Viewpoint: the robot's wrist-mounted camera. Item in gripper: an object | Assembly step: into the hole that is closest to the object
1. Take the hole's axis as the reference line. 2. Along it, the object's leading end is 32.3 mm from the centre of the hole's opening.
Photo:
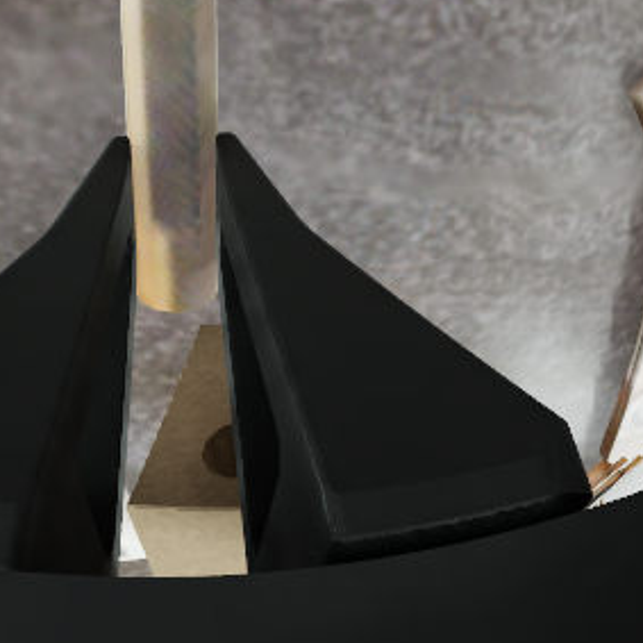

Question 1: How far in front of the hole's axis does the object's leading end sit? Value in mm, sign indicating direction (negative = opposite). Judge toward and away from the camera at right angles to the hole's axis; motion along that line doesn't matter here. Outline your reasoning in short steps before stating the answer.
Leading end at (177, 289), hole at (248, 447)
Gap along the axis ≈ 32.3 mm
Pushed straight in, it lands at (214, 425)
Its miss has a component of 29.9 px away from the viewer
Scale that way ≈ 3.44 px/mm
Offset = 29.9 / 3.44 = 8.7 mm
=> -8.7

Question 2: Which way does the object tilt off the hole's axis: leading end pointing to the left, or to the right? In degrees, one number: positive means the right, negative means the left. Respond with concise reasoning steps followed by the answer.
Leading end at (177, 289)
30 mm back along its center line: (171, 129)
If it were straight, that would be at (135, 128)
The difference has a component of 34.7 px to the right
At about 6.49 px/mm, that's 34.7 / 6.49 = 5.3 mm
Its tail end leans asin(5.3 / 30) = 10° that way, so its leading end points to the left
=> -10

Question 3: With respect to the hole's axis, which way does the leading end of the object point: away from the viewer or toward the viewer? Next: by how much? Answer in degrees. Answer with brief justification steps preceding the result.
If it were straight, the object would be seen about 60° from end-on
It's seen about 55° from end-on
Its tail end leans 60 - 55 = 5° toward the viewer, so its leading end points away from the viewer
=> Away, 5°

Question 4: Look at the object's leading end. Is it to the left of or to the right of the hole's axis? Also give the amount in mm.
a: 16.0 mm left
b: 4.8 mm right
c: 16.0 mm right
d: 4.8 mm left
d
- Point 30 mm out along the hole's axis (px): (215, 318)
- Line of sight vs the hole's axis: 47°
